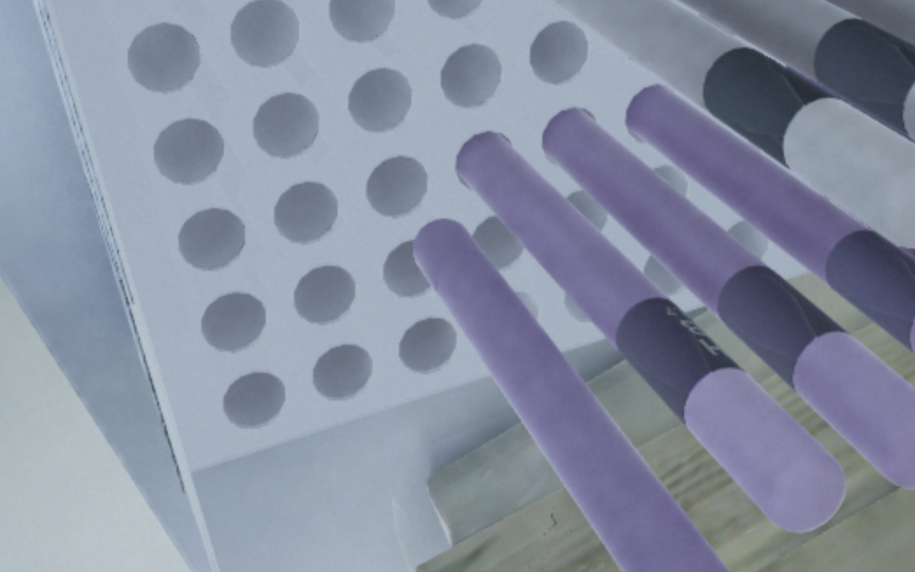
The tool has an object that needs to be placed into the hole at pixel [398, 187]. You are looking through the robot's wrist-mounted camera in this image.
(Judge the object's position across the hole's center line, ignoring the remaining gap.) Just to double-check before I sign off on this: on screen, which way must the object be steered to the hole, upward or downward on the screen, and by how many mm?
Upward, 6 mm
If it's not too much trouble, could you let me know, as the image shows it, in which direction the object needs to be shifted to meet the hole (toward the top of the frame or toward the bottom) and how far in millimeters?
Toward the top of the frame, 6 mm
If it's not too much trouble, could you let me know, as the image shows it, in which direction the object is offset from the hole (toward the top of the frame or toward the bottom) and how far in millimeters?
Toward the bottom of the frame, 6 mm
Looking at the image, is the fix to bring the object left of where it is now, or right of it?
The fix is to bring it left.
